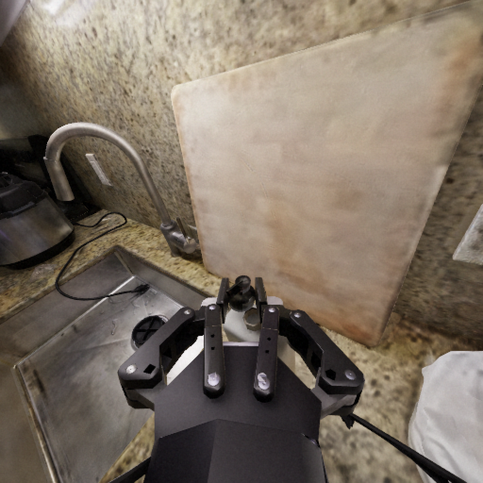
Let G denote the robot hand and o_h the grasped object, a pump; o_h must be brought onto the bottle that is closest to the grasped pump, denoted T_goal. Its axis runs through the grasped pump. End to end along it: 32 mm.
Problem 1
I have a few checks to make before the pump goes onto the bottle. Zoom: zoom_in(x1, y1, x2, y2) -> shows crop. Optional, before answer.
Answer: zoom_in(190, 250, 290, 350)
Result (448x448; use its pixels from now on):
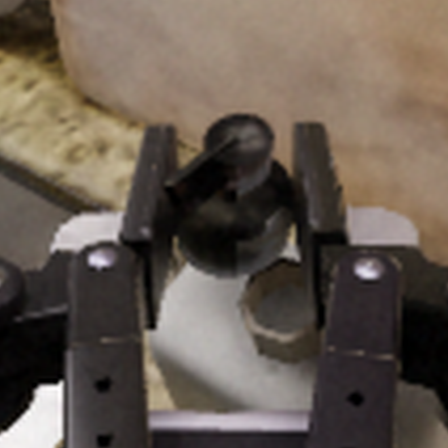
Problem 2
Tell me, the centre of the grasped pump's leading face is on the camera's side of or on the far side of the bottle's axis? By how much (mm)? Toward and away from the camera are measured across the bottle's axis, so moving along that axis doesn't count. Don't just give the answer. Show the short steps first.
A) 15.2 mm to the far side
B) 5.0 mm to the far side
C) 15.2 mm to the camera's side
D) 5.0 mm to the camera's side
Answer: Lower end at [233, 230], bottle at [285, 297]
Gap along the axis ≈ 6.0 mm
Pushed straight on, it lands at [237, 247]
Its miss has a component of 60.9 px away from the camera
Scale that way ≈ 4.0 px/mm
Offset = 60.9 / 4.0 = 15.2 mm
Answer: A
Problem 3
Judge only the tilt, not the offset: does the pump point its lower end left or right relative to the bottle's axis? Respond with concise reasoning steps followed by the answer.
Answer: Lower end at [233, 230]
30 mm back along its center line: [238, 138]
If it were straight, that would be at [208, 139]
The difference has a component of 29.3 px right
At about 5.02 px/mm, that's 29.3 / 5.02 = 5.8 mm
Its rear end leans asin(5.8 / 30) = 11° that way, so its lower end points left
Answer: Left
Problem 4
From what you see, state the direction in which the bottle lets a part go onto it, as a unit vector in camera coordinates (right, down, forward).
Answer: [0.17, 0.79, 0.60]
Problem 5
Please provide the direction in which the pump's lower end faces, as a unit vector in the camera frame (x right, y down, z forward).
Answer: [-0.03, 0.79, 0.61]
